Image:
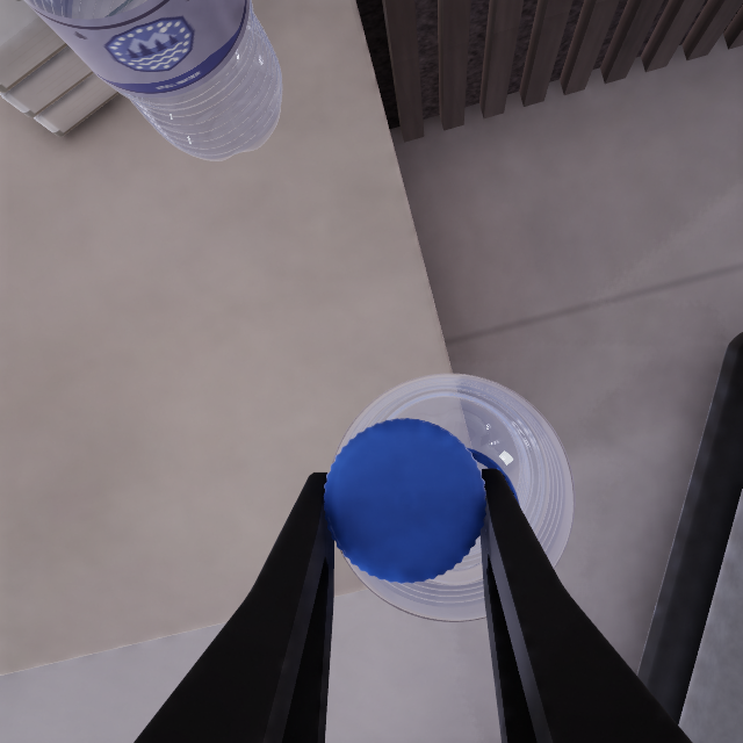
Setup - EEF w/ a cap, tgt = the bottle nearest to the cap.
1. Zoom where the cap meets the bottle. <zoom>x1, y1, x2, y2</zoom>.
<zoom>200, 260, 590, 650</zoom>
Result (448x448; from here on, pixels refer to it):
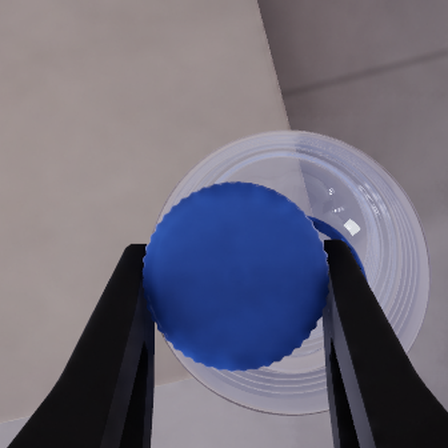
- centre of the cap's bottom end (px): [236, 271]
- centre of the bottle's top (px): [290, 299]
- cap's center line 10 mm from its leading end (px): [235, 275]
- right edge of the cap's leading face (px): [326, 272]
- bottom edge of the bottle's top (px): [291, 373]
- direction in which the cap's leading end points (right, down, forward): [0.06, 0.12, 0.99]
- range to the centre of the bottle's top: 15.6 cm
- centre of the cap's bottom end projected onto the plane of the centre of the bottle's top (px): [239, 265]
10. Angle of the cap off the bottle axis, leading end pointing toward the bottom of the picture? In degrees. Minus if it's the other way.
2.9
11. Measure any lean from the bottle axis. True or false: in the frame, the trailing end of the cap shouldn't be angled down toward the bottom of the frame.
False
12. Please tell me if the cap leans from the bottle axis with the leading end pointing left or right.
left
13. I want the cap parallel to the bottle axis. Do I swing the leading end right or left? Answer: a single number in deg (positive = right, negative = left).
1.7
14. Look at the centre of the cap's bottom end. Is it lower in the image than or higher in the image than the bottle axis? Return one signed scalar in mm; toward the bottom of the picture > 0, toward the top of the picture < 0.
-6.0
